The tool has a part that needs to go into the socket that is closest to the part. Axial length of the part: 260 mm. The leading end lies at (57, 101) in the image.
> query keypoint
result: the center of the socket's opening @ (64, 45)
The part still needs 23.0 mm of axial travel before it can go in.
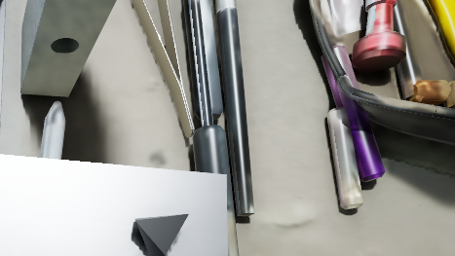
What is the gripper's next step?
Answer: Swing the part's rear end 6 degrees right and 15 degrees to the far side, pivoting on its leading end. Move the part 3 mm right. Then guide it straight in.
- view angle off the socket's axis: 59 degrees
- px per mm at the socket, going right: 2.6
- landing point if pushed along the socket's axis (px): (58, 45)
